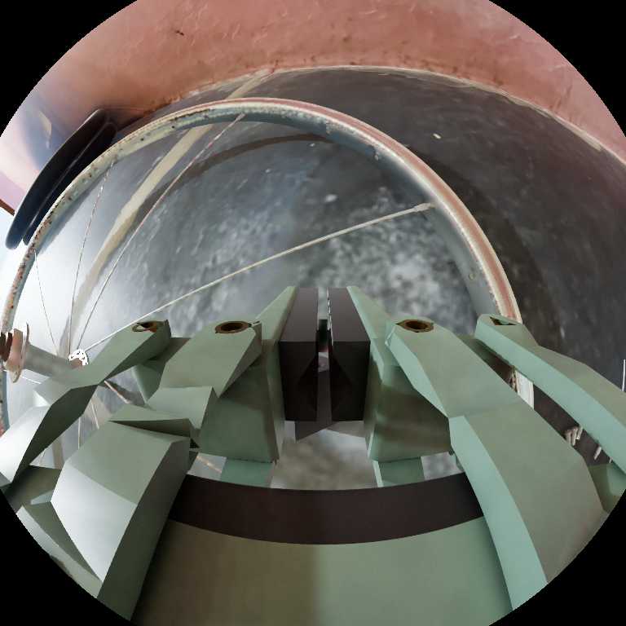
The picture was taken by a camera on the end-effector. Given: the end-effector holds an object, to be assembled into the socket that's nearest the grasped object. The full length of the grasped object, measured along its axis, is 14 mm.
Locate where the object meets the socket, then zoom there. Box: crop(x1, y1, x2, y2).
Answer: crop(290, 290, 390, 390)
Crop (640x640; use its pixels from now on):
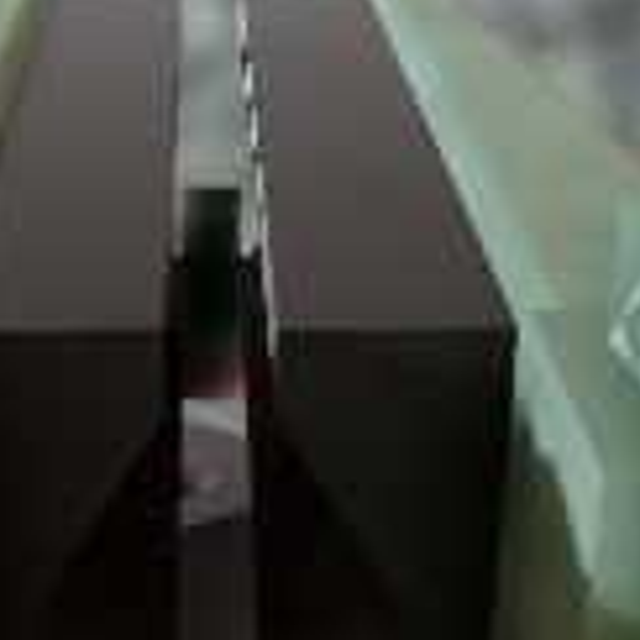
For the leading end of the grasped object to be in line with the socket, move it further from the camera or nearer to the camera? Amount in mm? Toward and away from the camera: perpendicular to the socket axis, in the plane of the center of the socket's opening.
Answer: Further, 6.8 mm
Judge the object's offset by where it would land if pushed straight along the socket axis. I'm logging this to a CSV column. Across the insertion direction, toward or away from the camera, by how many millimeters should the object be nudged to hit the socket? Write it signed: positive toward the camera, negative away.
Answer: -6.8
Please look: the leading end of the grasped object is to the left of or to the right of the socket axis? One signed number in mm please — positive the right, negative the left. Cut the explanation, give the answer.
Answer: 3.0
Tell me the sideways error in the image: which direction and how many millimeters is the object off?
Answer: Right, 3.0 mm
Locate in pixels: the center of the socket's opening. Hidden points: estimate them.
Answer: [166, 482]
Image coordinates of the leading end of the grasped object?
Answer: [211, 399]
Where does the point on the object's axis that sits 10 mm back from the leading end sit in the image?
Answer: [211, 241]
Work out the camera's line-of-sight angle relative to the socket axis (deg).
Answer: 73°
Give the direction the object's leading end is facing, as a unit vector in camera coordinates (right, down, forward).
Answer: [0.00, 1.00, -0.02]
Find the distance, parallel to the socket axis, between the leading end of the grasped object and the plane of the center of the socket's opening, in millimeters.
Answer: 7.7 mm
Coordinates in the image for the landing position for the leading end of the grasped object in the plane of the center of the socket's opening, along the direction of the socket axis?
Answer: [212, 513]
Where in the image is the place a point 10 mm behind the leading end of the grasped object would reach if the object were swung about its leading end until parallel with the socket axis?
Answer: [209, 243]
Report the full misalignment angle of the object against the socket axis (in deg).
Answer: 7°
